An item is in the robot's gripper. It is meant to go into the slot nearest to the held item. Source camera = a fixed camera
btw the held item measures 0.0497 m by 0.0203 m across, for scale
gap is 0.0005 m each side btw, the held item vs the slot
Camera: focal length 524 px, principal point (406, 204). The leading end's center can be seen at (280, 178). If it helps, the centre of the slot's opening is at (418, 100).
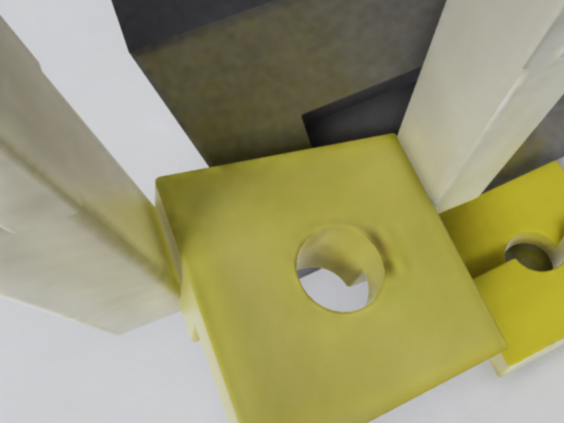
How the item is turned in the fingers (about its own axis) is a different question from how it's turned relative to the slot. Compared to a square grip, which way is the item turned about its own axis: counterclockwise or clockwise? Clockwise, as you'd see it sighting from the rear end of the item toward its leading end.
Clockwise
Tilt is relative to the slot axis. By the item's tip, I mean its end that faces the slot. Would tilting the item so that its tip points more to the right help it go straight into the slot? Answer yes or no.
no
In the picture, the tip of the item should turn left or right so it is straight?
left
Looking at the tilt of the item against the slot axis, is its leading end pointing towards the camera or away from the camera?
Towards
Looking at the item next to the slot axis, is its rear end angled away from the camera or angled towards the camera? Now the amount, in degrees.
6.7° away
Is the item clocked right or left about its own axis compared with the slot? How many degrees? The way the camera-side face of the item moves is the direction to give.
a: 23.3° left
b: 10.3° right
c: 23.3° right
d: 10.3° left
c
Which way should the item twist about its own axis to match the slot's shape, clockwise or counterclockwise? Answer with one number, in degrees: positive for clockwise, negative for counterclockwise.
-23.3
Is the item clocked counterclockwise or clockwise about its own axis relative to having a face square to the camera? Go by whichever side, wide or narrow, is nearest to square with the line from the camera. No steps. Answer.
Clockwise
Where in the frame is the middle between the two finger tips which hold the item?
(301, 228)
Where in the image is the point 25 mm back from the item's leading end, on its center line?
(326, 284)
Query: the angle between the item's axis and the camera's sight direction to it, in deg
64.1
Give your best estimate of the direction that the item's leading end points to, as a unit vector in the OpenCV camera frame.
[-0.44, -0.85, 0.30]
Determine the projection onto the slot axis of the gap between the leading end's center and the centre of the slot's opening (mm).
2.8
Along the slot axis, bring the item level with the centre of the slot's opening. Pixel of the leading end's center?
(275, 168)
